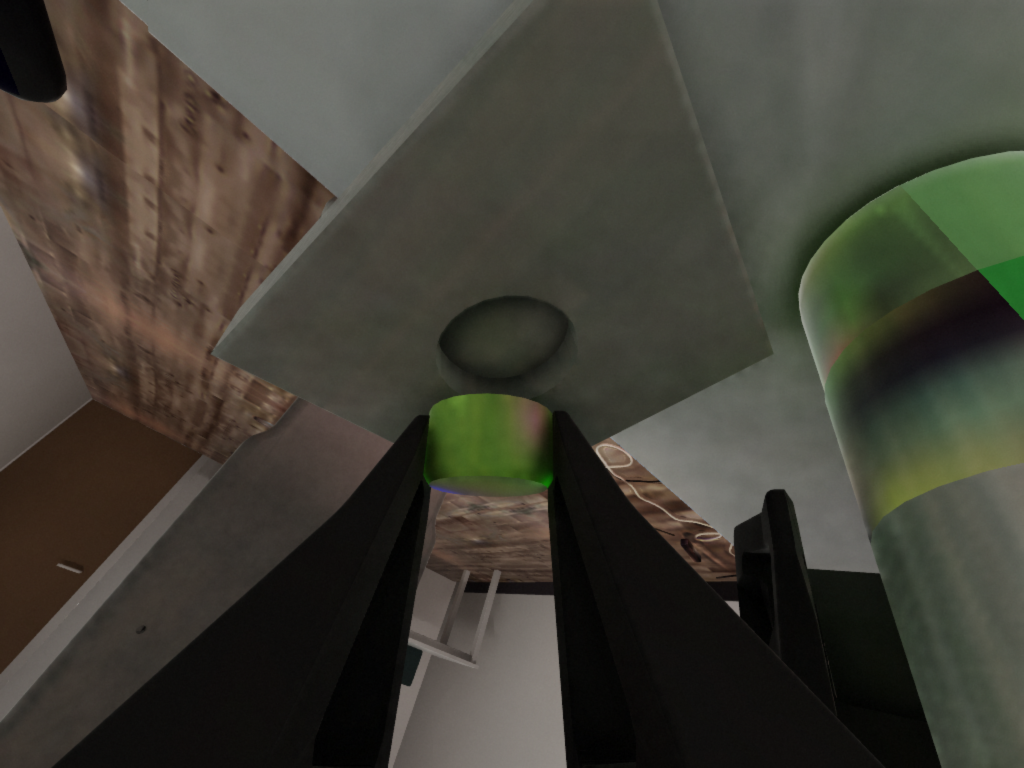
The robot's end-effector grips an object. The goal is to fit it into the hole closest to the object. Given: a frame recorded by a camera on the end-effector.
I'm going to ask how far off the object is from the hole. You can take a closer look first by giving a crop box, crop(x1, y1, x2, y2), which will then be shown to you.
crop(340, 250, 680, 590)
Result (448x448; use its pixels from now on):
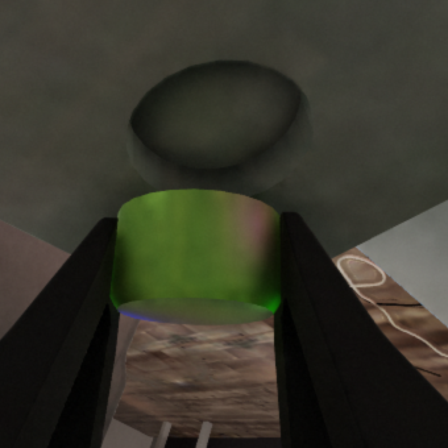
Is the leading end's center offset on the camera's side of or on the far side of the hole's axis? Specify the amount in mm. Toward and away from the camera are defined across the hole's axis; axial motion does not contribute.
far side, 12 mm
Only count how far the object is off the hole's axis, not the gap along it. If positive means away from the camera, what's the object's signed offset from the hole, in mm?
+12 mm
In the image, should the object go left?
No
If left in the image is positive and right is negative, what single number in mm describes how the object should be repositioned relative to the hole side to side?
-6 mm
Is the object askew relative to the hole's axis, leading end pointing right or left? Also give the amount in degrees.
right, 10°
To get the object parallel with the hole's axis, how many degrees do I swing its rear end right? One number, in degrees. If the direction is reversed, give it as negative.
10
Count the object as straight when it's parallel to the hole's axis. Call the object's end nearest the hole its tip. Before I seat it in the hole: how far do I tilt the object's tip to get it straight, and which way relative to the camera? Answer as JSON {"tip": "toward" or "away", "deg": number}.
{"tip": "away", "deg": 18}
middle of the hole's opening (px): (221, 141)
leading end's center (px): (199, 221)
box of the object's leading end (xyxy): [118, 188, 280, 245]
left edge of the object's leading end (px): (120, 220)
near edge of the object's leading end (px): (187, 188)
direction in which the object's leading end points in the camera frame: [0.02, -0.91, 0.42]
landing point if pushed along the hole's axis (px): (196, 188)
